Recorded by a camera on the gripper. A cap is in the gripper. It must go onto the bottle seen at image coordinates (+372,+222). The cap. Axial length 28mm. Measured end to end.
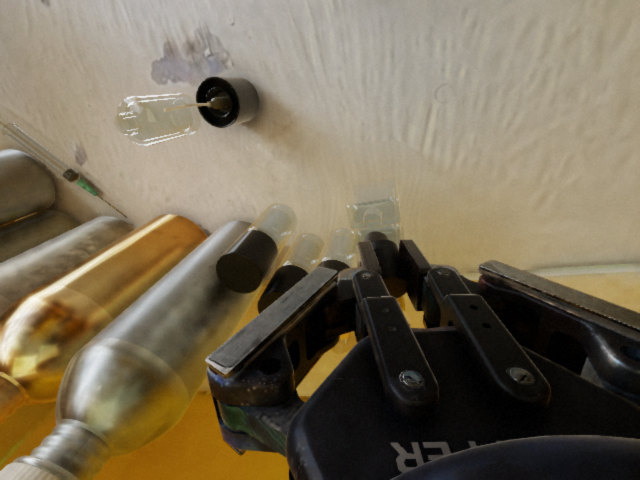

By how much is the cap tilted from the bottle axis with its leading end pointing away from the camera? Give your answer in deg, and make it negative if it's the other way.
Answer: -16

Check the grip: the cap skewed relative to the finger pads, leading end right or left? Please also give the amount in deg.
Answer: 0°

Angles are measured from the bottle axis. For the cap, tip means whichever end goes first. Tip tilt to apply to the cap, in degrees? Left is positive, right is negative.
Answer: -11°

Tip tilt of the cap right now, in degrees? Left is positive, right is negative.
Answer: +11°

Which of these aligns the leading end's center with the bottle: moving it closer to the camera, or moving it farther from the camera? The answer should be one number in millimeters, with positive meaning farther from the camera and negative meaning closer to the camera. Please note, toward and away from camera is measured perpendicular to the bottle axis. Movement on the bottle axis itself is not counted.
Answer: -5.6

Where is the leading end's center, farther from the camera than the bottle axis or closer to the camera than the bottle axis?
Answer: farther

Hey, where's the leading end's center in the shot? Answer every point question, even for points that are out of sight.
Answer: x=381, y=251

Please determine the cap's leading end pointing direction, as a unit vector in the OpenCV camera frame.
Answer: [-0.01, -0.68, 0.74]

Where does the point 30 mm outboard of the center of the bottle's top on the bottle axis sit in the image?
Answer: x=369, y=243

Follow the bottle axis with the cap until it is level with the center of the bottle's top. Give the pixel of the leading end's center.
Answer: x=382, y=230

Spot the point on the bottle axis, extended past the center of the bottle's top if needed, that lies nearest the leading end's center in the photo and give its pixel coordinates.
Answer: x=369, y=242
